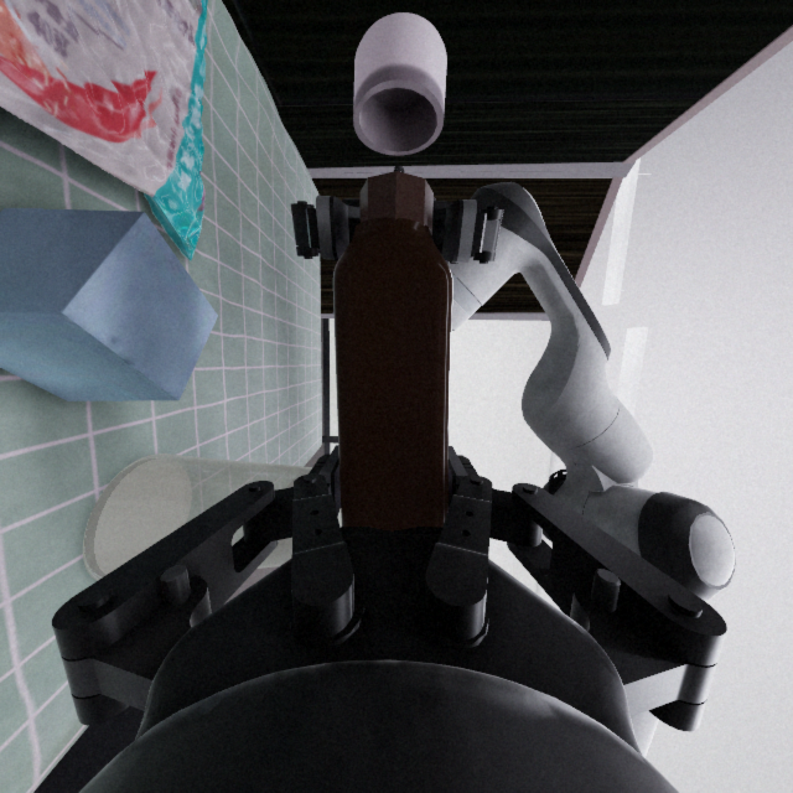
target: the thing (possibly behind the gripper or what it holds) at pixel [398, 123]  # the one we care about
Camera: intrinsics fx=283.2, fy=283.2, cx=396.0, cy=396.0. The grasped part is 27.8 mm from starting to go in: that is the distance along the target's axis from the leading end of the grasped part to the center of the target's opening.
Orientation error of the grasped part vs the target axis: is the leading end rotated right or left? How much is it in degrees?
0.6 degrees left
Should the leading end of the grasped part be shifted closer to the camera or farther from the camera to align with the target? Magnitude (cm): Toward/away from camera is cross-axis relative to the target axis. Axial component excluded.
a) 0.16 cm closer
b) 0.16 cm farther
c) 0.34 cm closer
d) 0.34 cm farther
d
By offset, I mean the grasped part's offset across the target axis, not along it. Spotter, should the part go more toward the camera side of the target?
No
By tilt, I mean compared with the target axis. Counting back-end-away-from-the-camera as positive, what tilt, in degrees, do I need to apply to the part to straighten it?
-2.6 degrees
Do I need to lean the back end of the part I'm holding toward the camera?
Yes.
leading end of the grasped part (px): [396, 192]
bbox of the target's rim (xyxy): [359, 87, 437, 150]
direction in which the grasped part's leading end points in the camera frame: [0.01, -0.98, -0.19]
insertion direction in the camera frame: [0.02, -0.99, -0.15]
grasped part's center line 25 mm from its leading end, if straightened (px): [395, 256]
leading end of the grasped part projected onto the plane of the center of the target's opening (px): [398, 116]
